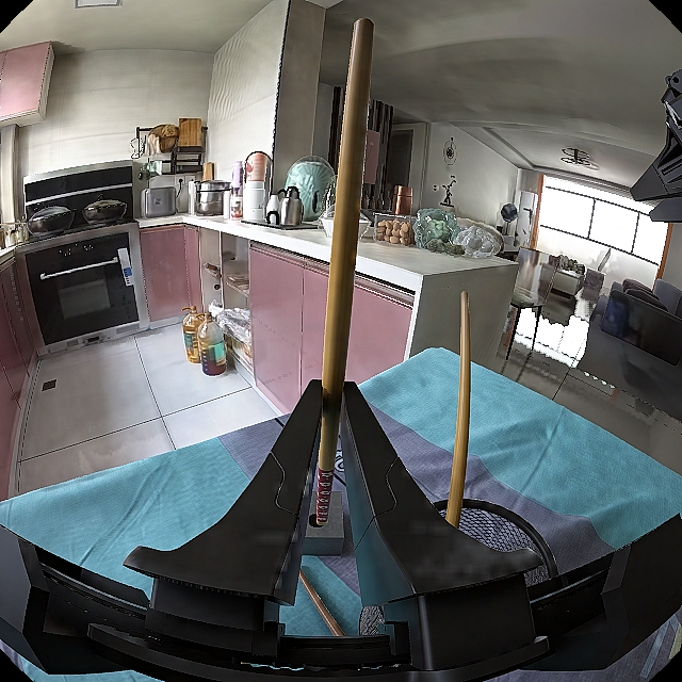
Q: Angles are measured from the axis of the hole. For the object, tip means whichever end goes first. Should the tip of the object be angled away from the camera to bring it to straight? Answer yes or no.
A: no
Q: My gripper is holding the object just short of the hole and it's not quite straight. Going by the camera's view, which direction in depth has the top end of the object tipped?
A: Toward the camera
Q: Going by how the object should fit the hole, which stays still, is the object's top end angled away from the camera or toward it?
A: The top end is angled 12 degrees toward the camera.
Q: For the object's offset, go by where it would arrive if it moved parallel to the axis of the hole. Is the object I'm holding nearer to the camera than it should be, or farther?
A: It's nearer than it should be.
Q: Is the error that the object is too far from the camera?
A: No
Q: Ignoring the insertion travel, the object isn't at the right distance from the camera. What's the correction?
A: Move it farther from the camera.
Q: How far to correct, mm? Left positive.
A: 4 mm
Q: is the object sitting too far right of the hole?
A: yes
